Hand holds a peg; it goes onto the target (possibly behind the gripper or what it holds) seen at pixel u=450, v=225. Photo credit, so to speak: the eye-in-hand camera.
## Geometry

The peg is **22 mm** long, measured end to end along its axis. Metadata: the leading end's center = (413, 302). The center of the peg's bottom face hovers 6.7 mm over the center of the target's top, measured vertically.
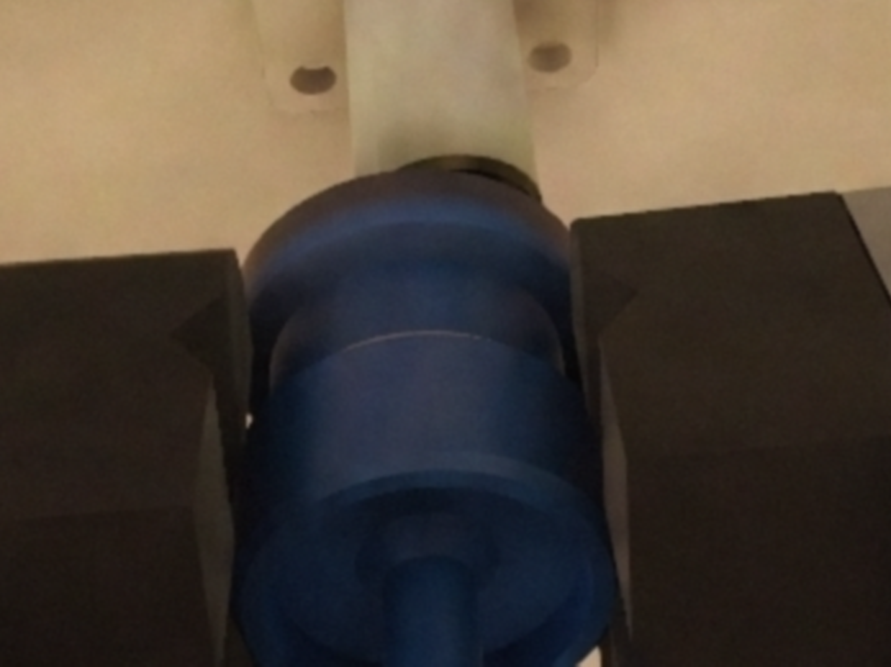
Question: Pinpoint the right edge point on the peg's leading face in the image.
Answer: (593, 285)

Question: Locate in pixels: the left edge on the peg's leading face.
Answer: (232, 320)

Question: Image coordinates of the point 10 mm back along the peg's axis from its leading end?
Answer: (423, 492)

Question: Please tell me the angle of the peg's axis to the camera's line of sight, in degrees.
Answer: 42

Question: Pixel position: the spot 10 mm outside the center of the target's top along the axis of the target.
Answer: (470, 422)

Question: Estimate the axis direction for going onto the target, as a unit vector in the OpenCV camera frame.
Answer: [-0.12, -0.69, 0.72]

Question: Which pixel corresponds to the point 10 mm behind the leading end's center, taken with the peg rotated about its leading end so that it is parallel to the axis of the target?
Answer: (432, 528)

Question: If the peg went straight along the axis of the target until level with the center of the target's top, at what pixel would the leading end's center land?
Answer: (403, 173)

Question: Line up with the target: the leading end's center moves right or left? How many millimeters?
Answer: 1.9 mm right

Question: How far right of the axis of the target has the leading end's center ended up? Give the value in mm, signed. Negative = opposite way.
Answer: -1.9

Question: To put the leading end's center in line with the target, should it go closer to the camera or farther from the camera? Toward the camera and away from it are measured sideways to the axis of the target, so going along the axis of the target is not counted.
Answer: Farther

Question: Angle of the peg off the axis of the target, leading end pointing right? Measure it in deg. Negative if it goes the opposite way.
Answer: +1

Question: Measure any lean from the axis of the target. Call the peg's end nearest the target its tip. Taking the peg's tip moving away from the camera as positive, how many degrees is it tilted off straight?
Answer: 13°

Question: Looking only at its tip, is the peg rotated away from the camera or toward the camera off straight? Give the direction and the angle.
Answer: Away from the camera, 13°
